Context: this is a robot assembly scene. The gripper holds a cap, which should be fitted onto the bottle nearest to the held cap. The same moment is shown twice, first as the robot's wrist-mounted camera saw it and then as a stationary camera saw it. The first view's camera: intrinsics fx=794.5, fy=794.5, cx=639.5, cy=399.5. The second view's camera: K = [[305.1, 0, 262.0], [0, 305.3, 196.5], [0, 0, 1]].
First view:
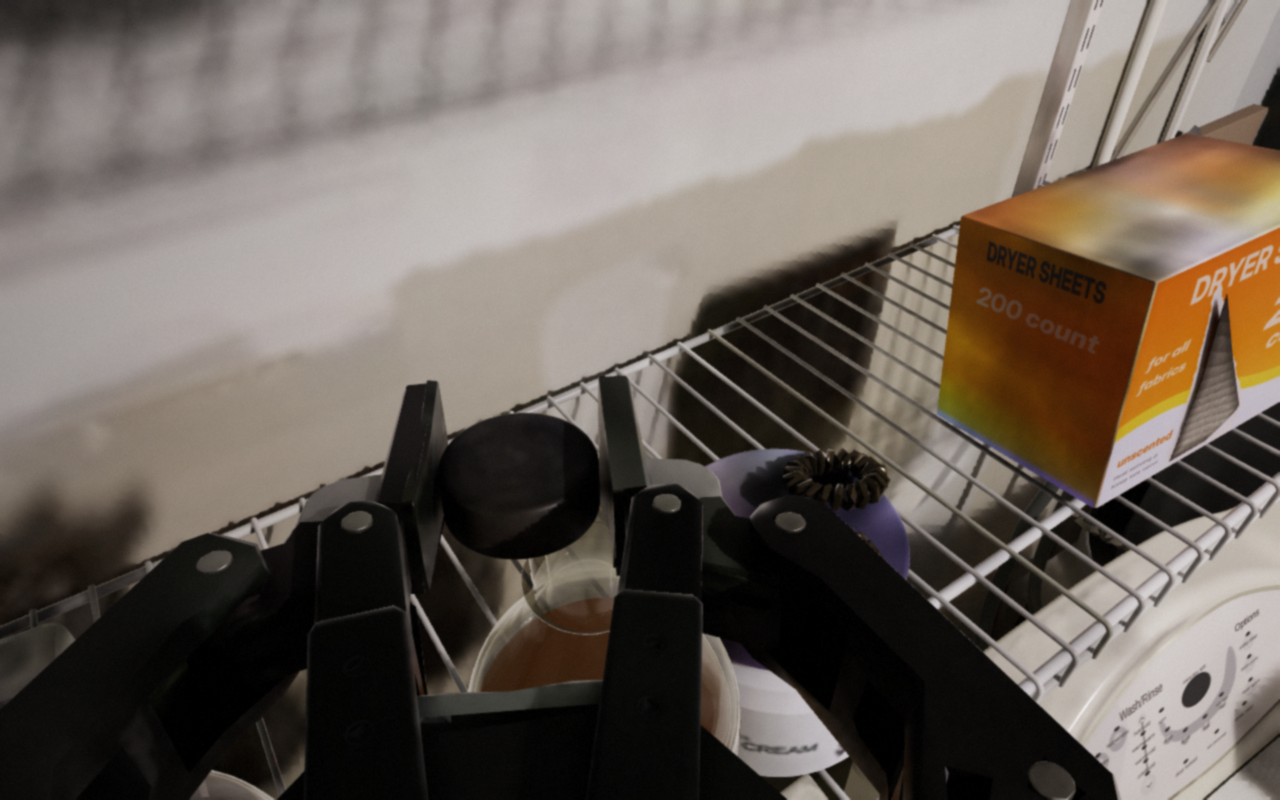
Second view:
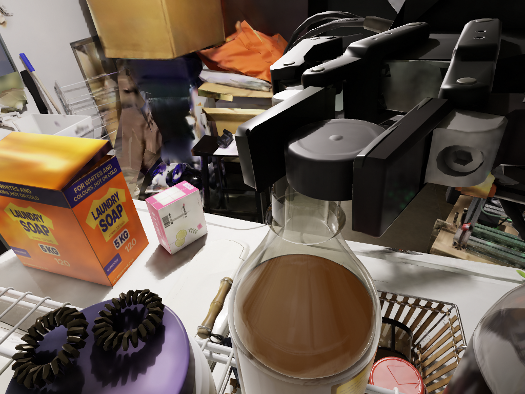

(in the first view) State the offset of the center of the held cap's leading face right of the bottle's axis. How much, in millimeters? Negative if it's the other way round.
-11.7
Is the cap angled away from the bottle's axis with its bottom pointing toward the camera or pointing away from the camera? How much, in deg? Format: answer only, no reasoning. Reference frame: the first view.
Toward, 3°
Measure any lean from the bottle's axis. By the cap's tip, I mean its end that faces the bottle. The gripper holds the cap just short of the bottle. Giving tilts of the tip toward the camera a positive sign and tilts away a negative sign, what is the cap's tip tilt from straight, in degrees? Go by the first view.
+3°
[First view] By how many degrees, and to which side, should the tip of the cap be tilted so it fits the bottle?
3° to the right
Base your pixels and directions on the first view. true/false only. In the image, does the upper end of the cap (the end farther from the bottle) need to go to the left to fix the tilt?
true
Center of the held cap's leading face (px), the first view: (522, 502)
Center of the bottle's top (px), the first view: (586, 535)
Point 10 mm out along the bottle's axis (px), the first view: (583, 501)
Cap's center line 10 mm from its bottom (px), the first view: (519, 463)
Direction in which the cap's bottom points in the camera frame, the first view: [-0.03, 0.81, 0.59]
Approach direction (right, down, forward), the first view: [0.02, 0.77, 0.64]
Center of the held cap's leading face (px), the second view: (336, 172)
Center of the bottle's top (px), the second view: (305, 187)
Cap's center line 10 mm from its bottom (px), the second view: (336, 142)
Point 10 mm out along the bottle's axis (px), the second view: (306, 161)
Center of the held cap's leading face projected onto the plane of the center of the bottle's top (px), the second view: (333, 200)
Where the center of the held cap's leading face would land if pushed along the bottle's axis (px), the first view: (528, 537)
